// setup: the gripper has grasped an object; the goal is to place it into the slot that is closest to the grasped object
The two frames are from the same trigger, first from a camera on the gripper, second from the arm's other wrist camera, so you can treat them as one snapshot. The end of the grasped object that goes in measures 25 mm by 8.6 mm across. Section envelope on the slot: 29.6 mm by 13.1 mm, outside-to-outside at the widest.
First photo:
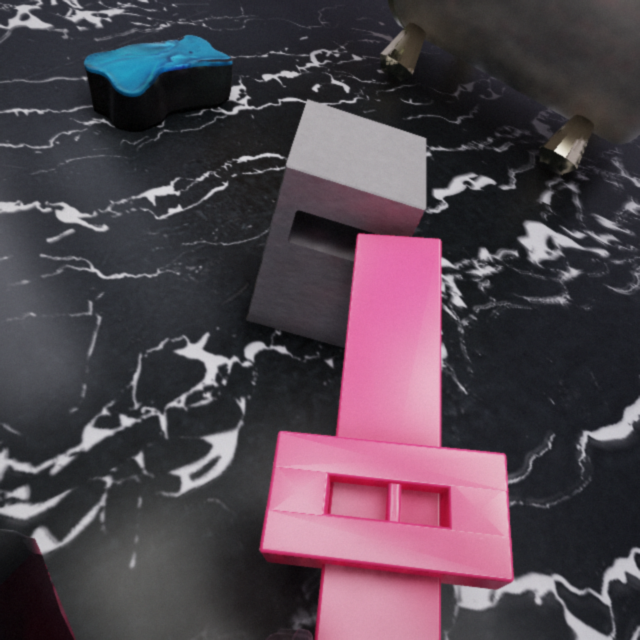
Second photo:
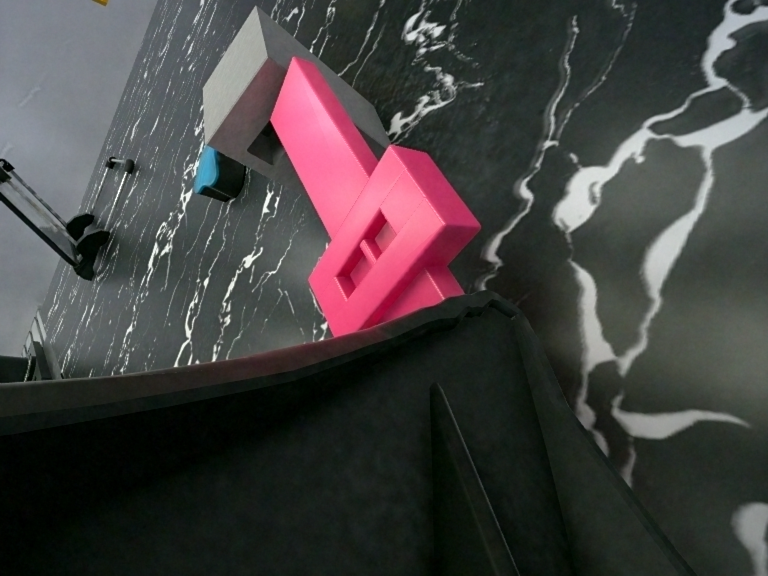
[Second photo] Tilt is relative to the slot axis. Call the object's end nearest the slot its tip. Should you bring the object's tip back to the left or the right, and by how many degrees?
The right, 10°

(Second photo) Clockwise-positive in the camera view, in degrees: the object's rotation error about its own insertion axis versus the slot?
-16°

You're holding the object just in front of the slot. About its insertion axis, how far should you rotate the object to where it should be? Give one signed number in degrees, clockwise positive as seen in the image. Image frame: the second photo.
+16°

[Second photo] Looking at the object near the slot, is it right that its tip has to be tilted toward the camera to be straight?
No

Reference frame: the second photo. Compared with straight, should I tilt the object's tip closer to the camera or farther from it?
Farther from the camera.

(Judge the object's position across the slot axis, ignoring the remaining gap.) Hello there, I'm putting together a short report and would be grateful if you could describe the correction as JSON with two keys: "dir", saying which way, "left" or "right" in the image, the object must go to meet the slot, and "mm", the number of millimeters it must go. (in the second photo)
{"dir": "left", "mm": 7}

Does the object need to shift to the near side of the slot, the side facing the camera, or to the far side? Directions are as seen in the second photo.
far
